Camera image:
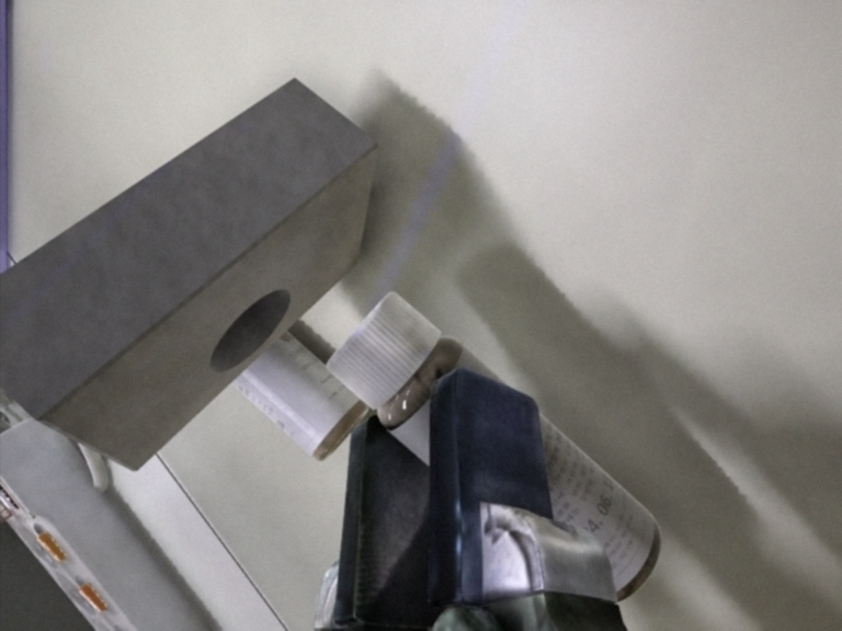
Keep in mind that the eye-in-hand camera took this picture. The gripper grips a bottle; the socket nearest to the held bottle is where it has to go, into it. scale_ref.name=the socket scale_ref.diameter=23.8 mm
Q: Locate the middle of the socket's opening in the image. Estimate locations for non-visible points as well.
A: (252, 331)
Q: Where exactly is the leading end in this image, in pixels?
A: (358, 327)
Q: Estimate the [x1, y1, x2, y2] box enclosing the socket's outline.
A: [210, 289, 290, 372]
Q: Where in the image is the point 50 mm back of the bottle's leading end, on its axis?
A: (533, 480)
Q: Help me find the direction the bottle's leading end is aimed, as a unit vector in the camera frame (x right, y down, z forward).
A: [-0.74, -0.66, -0.10]
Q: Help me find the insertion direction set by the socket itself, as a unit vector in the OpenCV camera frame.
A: [-0.77, -0.63, 0.12]
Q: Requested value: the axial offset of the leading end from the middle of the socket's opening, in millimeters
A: 19.1 mm
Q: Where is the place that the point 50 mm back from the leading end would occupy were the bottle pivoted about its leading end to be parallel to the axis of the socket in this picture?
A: (551, 489)
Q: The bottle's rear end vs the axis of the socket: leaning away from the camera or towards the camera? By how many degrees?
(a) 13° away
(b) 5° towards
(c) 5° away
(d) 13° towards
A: a
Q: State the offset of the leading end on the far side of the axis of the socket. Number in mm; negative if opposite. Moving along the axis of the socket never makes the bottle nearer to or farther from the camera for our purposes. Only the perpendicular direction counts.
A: -8.5
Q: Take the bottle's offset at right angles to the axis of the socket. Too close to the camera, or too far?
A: Too close.
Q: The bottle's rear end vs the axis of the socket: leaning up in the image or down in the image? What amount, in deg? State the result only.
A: 0°
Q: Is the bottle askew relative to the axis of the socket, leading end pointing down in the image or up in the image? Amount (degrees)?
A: 0°
